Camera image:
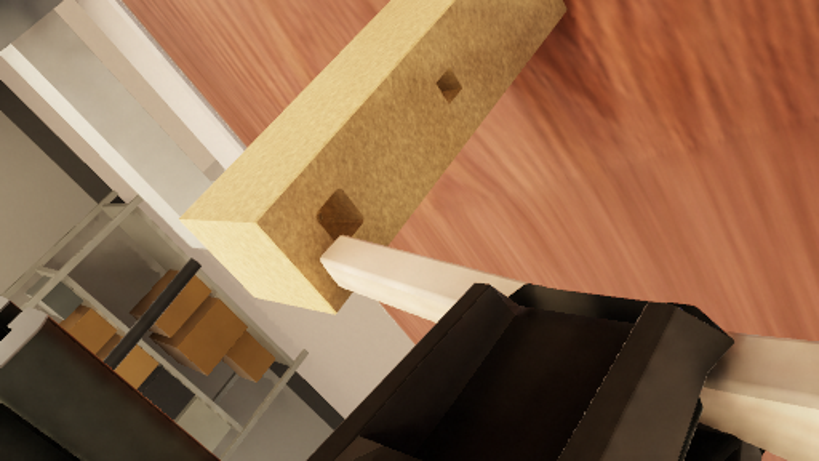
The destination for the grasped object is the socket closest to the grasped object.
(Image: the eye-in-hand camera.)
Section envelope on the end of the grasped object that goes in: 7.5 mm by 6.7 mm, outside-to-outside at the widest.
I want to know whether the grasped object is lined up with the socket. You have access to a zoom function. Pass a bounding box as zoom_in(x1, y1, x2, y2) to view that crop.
zoom_in(280, 90, 560, 370)
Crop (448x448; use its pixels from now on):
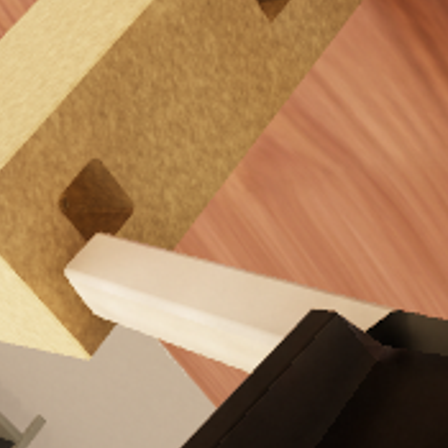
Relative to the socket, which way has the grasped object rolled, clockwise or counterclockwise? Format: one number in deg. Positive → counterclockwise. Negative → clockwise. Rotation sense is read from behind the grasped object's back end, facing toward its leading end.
-1
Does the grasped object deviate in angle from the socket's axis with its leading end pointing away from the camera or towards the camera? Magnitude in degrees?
Away, 2 deg
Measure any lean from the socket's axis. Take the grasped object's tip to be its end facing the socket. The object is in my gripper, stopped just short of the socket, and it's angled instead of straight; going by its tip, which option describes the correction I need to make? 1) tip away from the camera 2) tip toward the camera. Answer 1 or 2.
2
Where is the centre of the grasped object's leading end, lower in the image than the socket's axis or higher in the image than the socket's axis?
Lower
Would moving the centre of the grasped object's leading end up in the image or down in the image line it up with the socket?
Up
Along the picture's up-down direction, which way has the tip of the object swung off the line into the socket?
Upward
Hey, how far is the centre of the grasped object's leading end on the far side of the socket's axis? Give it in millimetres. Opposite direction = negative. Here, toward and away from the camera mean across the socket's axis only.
-1.0
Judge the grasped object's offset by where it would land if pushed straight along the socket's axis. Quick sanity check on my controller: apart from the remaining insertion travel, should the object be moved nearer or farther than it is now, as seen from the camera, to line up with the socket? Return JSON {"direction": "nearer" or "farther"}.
{"direction": "farther"}
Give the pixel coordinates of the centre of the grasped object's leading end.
[96, 272]
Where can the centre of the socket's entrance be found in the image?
[97, 205]
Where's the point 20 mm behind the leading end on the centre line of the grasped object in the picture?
[211, 312]
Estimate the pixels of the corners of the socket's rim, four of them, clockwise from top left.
[95, 153], [137, 207], [98, 256], [53, 202]
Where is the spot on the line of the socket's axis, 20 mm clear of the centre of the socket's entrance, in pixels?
[218, 209]
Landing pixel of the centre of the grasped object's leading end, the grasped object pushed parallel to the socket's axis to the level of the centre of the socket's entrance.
[84, 271]
